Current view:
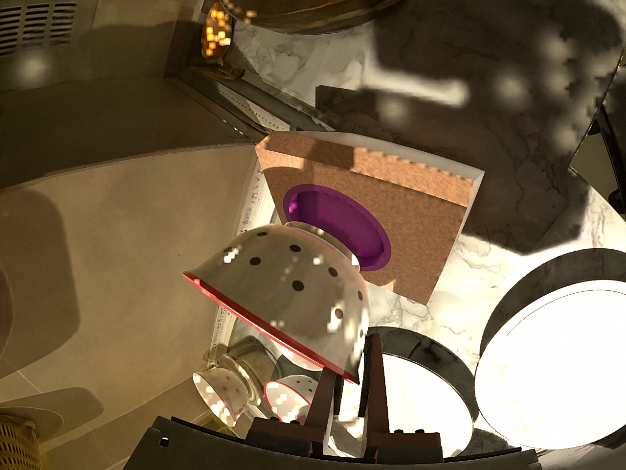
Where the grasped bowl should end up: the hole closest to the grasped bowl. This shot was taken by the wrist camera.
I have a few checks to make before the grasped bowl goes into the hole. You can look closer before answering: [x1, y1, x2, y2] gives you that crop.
[240, 100, 510, 370]
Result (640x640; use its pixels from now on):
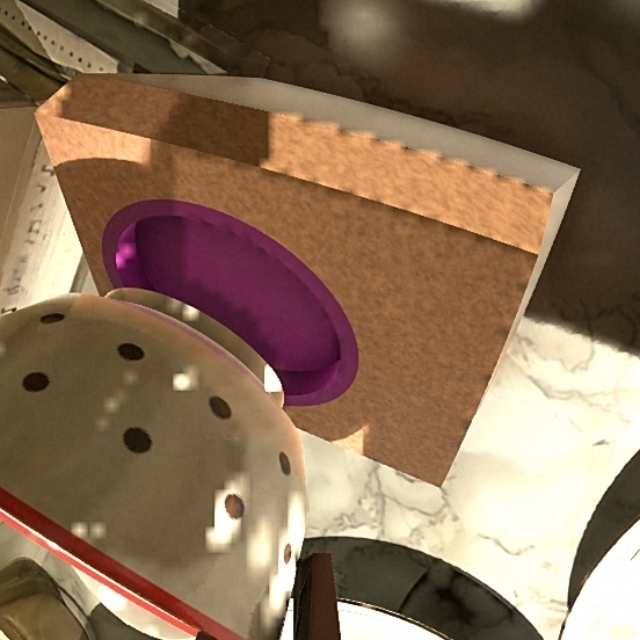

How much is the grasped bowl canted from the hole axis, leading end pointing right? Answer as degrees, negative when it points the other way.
-2.1

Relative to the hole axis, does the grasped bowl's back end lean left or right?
Right

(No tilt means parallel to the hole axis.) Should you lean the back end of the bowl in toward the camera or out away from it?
toward

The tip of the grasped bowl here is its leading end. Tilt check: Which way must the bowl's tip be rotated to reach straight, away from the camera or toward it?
The tip must be rotated 4.7° away from the camera.

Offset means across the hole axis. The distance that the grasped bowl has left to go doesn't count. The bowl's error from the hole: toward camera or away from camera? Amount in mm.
Toward camera, 15.6 mm.

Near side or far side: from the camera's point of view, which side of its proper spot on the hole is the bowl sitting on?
Near side
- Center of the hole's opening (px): (222, 314)
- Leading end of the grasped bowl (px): (190, 356)
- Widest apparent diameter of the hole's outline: 256 px
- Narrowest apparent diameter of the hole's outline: 132 px
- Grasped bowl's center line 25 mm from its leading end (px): (140, 436)
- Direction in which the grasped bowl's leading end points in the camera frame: [0.50, -0.77, 0.39]
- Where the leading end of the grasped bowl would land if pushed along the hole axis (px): (236, 289)
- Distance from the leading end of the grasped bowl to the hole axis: 15.6 mm
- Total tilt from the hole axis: 5.1°
